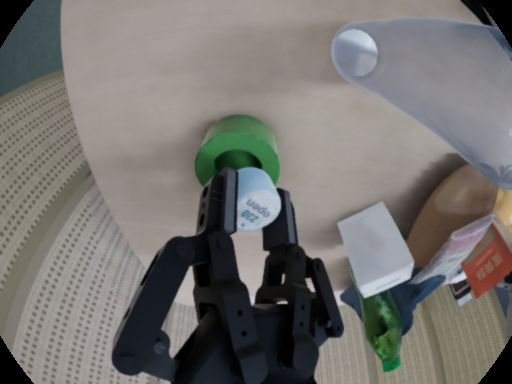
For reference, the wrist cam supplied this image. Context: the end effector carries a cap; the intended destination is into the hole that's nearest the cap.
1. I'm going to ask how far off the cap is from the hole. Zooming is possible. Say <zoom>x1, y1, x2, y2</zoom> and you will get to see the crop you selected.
<zoom>170, 110, 300, 240</zoom>
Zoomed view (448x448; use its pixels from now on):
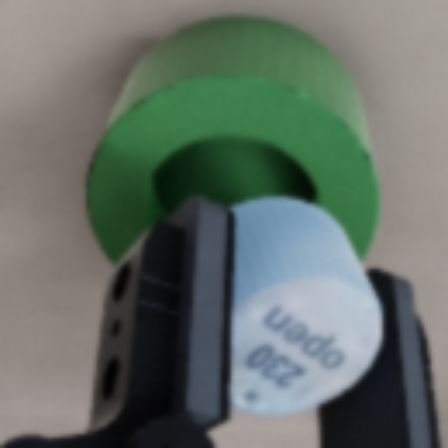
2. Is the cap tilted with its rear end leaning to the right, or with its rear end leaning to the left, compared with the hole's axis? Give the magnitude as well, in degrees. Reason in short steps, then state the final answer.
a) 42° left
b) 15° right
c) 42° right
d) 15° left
Leading end at (263, 271)
20 mm back along its center line: (291, 343)
If it were straight, that would be at (260, 348)
The difference has a component of 30.2 px to the right
At about 5.96 px/mm, that's 30.2 / 5.96 = 5.1 mm
Its rear end leans asin(5.1 / 20) = 15° that way, so its leading end points to the left
Final answer: b
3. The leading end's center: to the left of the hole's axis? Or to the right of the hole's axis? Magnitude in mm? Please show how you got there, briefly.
Leading end at (263, 271), hole at (231, 213)
Gap along the axis ≈ 21.5 mm
Pushed straight in, it lands at (265, 207)
Its miss has a component of 33.7 px to the right
Scale that way ≈ 4.67 px/mm
Offset = 33.7 / 4.67 = 7.2 mm
Final answer: Right, 7.2 mm
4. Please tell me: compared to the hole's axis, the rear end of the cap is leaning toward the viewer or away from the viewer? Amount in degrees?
Toward, 3°
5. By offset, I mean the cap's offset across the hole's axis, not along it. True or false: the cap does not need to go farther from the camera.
False
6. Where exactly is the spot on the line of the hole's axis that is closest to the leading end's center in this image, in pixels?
(224, 278)
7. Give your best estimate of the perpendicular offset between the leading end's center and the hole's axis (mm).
7.6 mm
